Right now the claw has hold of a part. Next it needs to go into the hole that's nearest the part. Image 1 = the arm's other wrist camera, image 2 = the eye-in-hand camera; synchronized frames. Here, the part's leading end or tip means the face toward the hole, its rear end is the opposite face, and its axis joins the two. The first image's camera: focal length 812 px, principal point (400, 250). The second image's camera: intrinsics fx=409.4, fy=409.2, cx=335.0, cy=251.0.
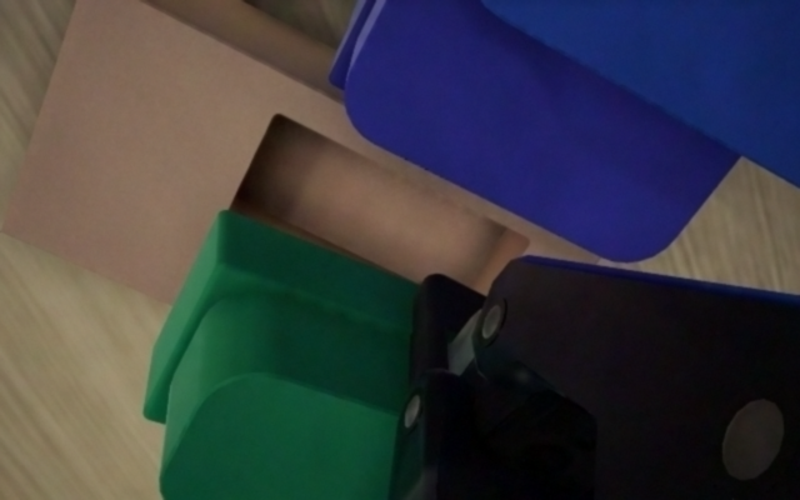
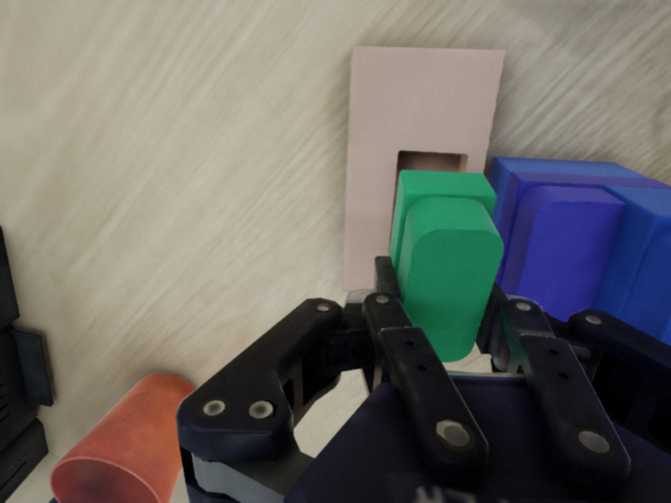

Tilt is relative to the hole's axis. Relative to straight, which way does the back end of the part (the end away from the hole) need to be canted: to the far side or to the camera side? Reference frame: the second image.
Camera side

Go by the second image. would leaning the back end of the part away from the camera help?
no

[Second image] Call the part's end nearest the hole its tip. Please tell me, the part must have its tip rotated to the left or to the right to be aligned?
To the right.

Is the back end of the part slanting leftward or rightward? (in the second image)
It slants rightward.

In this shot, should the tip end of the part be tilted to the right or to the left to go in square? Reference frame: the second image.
It should be tilted to the right.

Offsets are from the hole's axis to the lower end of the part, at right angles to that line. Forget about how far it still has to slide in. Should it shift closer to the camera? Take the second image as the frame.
No

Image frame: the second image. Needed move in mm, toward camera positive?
-3.2 mm

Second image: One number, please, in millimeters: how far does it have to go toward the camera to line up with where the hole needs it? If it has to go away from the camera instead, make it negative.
-3.2 mm
